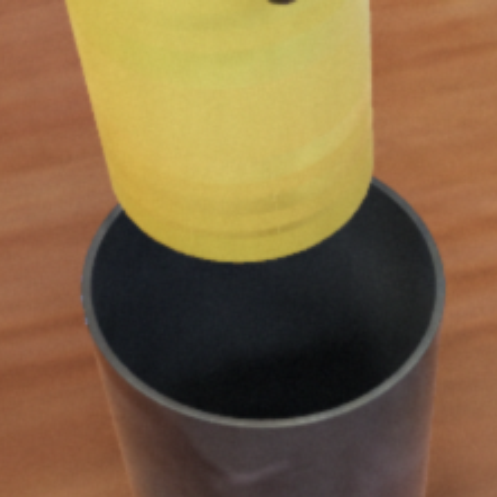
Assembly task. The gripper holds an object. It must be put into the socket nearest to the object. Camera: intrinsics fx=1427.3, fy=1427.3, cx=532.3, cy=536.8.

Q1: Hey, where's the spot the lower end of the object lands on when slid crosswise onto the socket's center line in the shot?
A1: x=259, y=190
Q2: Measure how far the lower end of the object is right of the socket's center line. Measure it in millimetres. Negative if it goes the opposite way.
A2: -2
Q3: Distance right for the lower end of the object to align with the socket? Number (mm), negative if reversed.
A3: 2
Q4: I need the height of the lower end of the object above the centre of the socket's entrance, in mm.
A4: 15 mm
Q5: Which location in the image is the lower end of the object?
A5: x=243, y=162
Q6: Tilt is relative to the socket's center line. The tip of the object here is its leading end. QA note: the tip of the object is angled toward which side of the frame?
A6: Right
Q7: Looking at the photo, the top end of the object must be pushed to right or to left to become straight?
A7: right
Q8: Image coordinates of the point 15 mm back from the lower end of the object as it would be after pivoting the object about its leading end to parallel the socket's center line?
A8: x=233, y=59
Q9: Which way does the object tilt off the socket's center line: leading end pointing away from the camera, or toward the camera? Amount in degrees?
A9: away, 0.8°
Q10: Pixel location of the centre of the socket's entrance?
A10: x=266, y=278
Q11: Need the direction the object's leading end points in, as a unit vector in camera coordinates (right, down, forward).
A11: [-0.08, 0.48, 0.87]
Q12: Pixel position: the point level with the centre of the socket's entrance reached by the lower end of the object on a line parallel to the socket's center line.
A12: x=251, y=252
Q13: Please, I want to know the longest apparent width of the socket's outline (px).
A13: 343 px
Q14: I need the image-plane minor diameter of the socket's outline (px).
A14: 264 px
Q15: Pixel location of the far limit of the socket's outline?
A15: x=255, y=153
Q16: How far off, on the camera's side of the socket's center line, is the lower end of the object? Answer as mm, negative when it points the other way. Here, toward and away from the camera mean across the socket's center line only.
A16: -4
